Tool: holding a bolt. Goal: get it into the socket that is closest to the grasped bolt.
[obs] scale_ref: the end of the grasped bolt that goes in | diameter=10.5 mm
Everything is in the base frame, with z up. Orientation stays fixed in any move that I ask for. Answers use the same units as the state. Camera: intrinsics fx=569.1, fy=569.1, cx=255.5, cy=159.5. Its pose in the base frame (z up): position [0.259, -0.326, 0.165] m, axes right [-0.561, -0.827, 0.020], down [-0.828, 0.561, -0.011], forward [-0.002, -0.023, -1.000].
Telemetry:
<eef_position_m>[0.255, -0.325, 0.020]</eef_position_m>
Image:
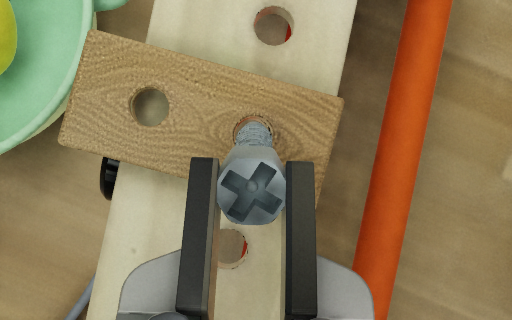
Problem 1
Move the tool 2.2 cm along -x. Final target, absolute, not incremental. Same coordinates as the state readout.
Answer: [0.233, -0.325, 0.020]
